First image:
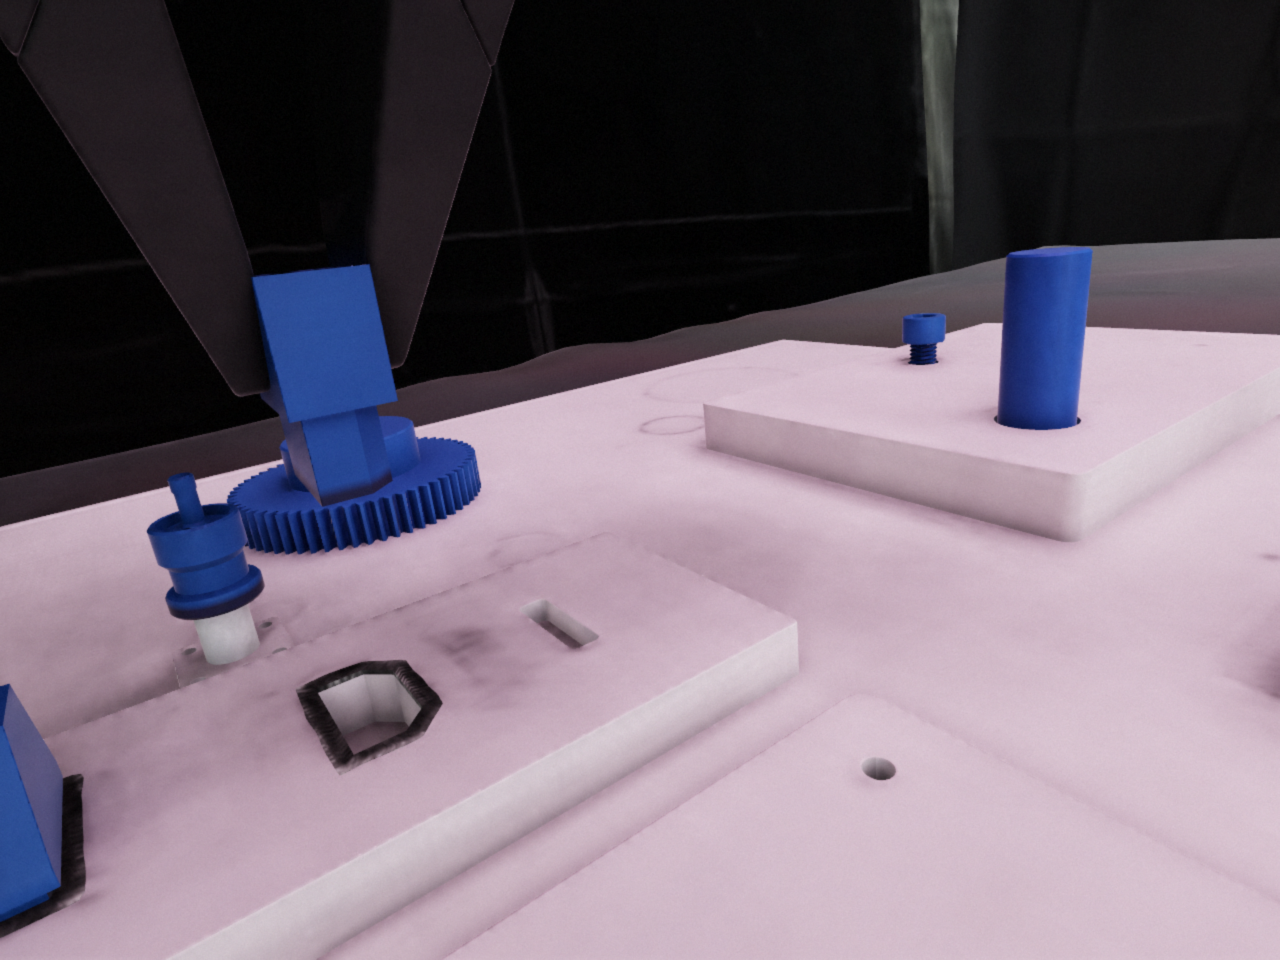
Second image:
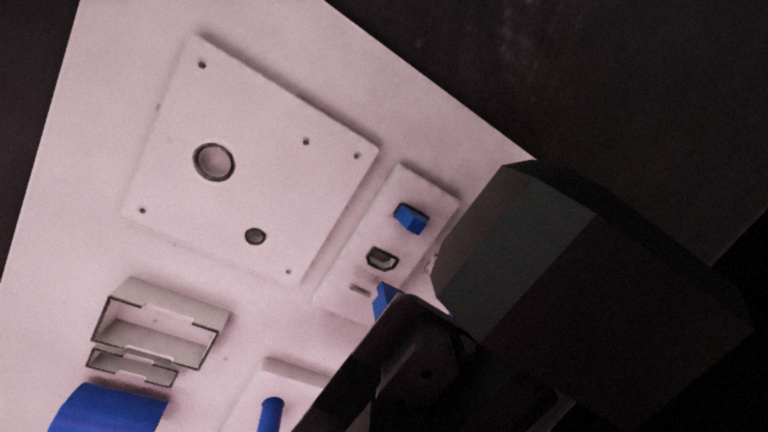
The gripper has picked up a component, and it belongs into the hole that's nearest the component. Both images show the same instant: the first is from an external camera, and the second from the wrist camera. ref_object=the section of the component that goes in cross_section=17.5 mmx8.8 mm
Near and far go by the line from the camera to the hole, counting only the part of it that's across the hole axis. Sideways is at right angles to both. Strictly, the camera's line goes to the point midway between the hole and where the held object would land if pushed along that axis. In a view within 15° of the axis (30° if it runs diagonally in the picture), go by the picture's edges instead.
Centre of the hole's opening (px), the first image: (370, 703)
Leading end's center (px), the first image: (344, 480)
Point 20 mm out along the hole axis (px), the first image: (334, 564)
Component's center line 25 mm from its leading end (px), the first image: (295, 273)
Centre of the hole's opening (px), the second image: (381, 260)
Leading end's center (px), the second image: (389, 292)
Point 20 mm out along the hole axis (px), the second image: (385, 276)
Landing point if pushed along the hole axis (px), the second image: (382, 266)
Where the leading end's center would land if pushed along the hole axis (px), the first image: (392, 678)
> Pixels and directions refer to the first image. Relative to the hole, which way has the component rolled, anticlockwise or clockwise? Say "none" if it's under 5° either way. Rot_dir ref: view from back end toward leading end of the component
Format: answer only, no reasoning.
none
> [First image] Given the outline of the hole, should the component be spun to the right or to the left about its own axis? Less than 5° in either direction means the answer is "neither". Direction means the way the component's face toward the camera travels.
neither
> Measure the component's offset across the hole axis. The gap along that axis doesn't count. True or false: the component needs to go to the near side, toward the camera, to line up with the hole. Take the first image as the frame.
True
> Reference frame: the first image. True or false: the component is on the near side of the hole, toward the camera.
False
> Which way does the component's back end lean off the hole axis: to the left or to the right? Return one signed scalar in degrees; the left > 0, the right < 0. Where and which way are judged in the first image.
0
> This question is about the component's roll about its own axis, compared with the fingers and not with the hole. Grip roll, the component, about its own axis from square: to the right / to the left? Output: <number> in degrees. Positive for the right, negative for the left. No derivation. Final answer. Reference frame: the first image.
-1
